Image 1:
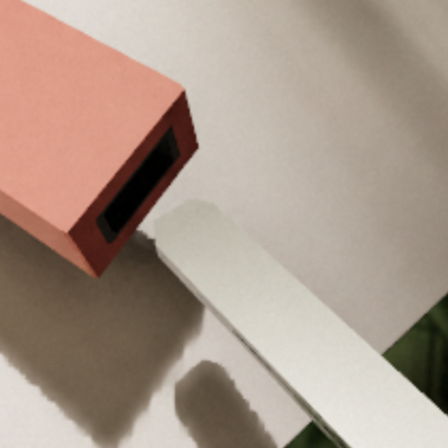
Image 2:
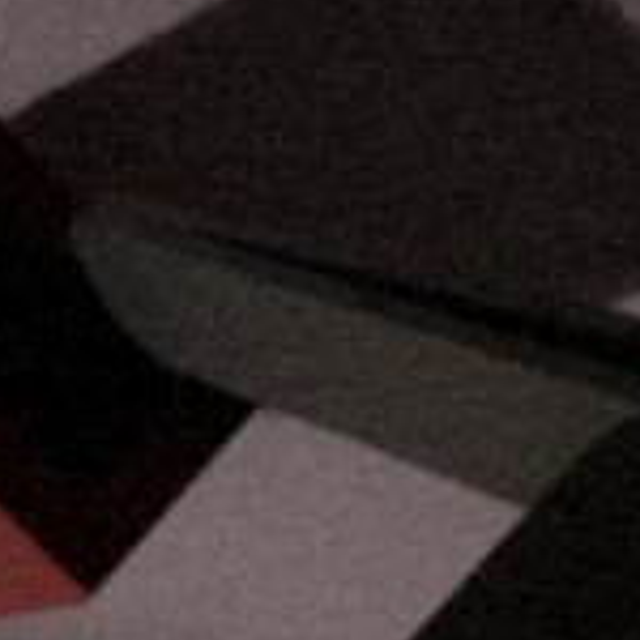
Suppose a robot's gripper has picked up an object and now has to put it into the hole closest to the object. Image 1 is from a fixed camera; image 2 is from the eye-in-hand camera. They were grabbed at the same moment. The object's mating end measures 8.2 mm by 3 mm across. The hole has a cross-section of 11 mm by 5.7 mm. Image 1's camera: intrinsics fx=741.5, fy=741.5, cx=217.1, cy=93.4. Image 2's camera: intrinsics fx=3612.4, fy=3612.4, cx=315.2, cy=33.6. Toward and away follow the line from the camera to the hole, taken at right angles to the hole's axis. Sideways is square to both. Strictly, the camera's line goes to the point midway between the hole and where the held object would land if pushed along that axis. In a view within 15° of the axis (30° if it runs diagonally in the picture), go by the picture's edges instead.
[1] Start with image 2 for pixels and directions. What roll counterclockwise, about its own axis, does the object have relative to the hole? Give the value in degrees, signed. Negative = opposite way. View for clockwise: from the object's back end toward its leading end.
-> -9

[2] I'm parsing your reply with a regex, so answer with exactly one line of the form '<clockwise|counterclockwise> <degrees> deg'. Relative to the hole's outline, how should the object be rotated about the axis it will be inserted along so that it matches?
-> counterclockwise 9 deg

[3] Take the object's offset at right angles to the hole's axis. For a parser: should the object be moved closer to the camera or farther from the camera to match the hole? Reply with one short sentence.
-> It should be moved closer to the camera.

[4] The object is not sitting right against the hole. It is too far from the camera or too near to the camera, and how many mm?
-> Too far from the camera, by 3.7 mm.

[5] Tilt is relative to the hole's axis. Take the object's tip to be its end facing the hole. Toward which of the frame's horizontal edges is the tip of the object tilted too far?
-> Toward the top edge

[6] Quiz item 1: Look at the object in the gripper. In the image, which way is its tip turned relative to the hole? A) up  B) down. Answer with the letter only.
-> A
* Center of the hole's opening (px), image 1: [140, 185]
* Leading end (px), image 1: [171, 214]
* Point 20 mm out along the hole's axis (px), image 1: [298, 282]
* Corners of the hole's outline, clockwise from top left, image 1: [166, 135], [174, 160], [114, 236], [103, 214]
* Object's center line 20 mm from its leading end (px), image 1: [296, 339]
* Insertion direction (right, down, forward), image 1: [-0.82, -0.43, 0.38]
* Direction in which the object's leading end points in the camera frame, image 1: [-0.64, -0.51, 0.58]
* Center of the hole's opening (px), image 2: [35, 345]
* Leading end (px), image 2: [112, 269]
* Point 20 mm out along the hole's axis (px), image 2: [183, 286]
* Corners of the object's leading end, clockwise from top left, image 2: [57, 224], [96, 196], [166, 314], [128, 342]
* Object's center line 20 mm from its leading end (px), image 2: [304, 334]
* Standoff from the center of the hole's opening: 3.3 mm
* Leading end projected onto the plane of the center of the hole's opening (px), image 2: [89, 279]
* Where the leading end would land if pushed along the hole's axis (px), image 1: [148, 200]

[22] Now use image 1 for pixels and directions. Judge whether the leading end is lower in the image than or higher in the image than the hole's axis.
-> Lower
